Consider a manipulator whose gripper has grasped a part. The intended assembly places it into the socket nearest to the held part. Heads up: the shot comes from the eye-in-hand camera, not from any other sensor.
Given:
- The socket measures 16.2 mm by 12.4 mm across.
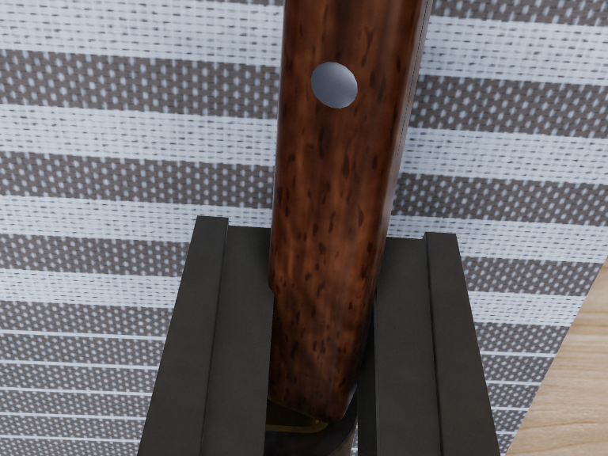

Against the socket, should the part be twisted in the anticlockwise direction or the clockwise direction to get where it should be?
anticlockwise
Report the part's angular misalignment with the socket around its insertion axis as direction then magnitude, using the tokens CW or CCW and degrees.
CW 21
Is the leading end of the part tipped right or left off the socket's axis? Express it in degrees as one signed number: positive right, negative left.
0
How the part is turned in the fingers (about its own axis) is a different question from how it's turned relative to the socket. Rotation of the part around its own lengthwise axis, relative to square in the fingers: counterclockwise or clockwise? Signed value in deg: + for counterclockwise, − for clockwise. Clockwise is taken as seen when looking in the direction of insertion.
-22
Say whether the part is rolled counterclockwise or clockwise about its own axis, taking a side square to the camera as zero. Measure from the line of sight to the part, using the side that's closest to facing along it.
Clockwise
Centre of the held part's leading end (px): (308, 397)
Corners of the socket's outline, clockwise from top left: (234, 361), (324, 367), (323, 428), (225, 421)
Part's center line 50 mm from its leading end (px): (339, 159)
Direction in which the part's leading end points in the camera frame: [-0.07, 0.75, 0.65]
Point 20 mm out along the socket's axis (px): (282, 316)
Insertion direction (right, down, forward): [-0.07, 0.75, 0.65]
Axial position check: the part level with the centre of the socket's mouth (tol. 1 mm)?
Yes
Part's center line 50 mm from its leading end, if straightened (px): (339, 158)
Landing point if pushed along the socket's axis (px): (308, 397)
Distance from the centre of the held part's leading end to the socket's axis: 5.5 mm
